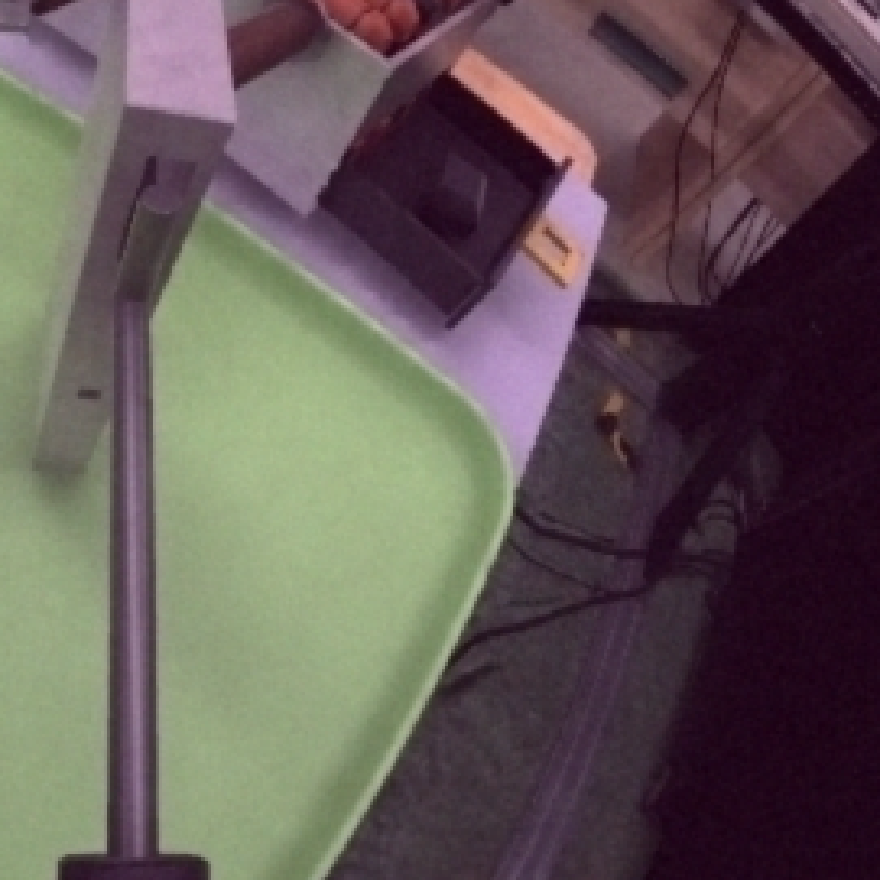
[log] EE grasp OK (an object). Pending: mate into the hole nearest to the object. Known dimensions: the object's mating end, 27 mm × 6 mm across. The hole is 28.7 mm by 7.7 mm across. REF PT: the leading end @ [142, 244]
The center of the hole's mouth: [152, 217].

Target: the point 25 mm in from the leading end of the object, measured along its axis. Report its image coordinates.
[145, 373]
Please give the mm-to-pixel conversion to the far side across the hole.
3.9
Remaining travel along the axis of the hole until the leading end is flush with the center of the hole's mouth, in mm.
5.8 mm
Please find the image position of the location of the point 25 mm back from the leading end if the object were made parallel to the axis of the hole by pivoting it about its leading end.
[140, 380]
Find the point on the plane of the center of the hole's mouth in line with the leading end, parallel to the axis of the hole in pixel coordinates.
[142, 217]
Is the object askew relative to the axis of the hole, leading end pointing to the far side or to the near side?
Far side
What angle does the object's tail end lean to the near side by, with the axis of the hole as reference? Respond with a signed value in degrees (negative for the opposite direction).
5
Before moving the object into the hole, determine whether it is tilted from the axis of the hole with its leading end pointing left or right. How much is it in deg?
2° left
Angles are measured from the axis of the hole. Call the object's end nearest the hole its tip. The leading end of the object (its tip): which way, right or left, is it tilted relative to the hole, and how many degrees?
Left, 2°
